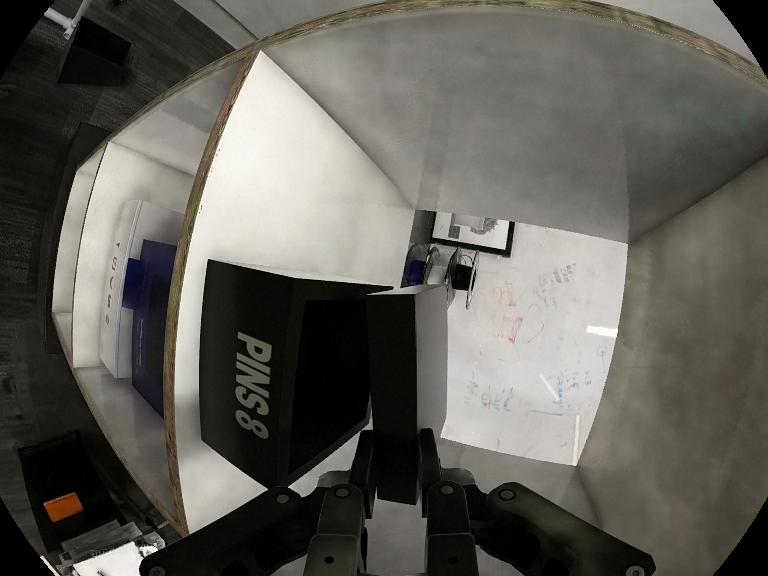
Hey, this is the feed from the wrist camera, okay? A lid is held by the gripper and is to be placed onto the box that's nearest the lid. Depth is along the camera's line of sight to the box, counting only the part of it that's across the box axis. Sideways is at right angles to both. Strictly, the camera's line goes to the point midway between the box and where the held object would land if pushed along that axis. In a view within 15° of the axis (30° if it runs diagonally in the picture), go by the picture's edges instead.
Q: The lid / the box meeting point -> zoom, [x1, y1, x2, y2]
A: [180, 220, 530, 570]
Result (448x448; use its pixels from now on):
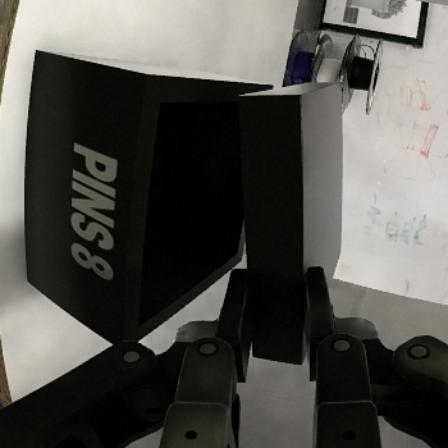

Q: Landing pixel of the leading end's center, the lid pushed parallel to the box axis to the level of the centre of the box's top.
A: (236, 184)

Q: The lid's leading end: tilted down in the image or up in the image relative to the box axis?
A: down

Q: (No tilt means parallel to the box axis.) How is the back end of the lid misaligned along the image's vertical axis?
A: Tilted up

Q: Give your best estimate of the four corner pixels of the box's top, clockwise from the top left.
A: (147, 73), (273, 84), (241, 260), (123, 353)

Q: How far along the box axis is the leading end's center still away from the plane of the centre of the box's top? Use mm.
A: 25.1 mm

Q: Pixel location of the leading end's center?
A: (286, 199)

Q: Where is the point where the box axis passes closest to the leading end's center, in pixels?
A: (265, 219)

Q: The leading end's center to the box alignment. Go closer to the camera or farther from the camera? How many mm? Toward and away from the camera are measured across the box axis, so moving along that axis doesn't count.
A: closer, 22.2 mm

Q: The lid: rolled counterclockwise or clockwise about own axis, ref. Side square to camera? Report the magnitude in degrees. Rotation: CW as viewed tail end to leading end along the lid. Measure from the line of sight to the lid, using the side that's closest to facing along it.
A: counterclockwise, 20°

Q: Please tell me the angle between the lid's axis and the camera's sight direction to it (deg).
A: 75°

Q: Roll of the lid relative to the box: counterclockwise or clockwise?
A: counterclockwise
